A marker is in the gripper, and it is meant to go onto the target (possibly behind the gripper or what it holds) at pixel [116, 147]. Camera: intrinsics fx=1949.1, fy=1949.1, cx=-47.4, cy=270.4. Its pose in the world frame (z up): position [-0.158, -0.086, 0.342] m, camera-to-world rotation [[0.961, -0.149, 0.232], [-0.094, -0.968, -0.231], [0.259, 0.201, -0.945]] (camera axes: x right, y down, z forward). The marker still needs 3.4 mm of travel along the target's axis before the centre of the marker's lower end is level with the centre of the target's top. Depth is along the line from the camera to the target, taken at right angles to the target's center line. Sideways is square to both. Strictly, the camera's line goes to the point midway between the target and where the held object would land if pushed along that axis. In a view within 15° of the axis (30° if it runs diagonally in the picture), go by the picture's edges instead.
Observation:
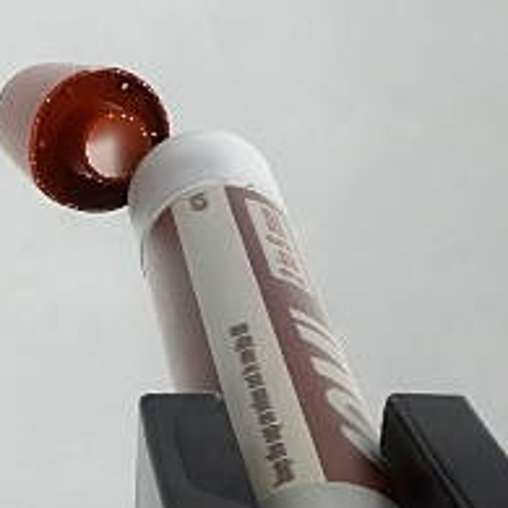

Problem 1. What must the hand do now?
Tilt the marker's back end 18° toward the top of the picture and 8° further from the camera, pivoting on its leading end. Move the marker 1.5 mm toward the top of the picture and 11.3 mm nearer to the camera. Then push it straight on.

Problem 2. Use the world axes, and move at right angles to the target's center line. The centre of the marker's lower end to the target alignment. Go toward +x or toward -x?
-x

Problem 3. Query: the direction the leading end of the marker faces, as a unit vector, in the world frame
[0.27, 0.20, -0.94]

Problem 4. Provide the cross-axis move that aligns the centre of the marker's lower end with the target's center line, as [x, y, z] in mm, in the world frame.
[-9.1, 6.9, 0.0]

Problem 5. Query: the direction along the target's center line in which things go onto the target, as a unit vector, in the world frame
[0.00, 0.00, -1.00]
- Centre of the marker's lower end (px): (200,196)
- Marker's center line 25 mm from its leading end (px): (228,284)
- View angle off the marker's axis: 24°
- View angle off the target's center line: 21°
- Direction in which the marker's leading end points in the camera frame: [-0.01, -0.42, 0.91]
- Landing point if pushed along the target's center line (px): (190,192)
